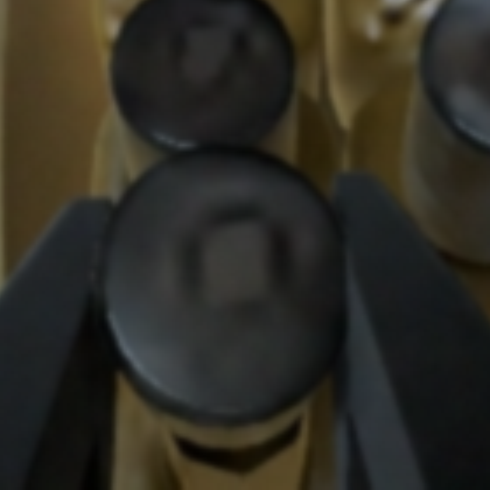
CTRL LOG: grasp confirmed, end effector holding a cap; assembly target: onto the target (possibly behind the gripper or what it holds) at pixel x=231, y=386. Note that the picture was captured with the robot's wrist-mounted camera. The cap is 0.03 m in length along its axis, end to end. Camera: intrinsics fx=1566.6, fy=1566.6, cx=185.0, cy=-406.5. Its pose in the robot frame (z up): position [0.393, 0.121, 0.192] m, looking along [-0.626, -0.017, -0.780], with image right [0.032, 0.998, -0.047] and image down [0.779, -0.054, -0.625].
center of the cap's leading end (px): [225, 329]
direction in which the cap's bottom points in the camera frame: [0.03, 0.51, 0.86]
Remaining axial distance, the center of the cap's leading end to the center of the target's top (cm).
Hard to tell when looking along the axis: about 0 to 1.2 cm. A side view would help.
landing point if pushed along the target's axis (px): [226, 336]
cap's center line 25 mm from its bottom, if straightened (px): [215, 227]
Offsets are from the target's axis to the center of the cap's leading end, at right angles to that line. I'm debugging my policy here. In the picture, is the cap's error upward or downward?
Upward
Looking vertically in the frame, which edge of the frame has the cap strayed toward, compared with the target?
The top edge
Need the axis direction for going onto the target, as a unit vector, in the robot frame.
[0.00, 0.00, -1.00]
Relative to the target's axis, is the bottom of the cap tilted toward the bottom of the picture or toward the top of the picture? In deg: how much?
up, 8.1 deg
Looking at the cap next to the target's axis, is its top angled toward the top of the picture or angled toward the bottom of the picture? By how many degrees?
down, 8.1 deg
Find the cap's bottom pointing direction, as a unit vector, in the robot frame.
[-0.14, -0.01, -0.99]
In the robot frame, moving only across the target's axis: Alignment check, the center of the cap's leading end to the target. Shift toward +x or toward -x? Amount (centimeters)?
+x, 0.3 cm
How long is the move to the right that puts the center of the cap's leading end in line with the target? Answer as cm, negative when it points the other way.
0.0
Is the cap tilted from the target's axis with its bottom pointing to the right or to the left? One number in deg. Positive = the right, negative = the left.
-1.1
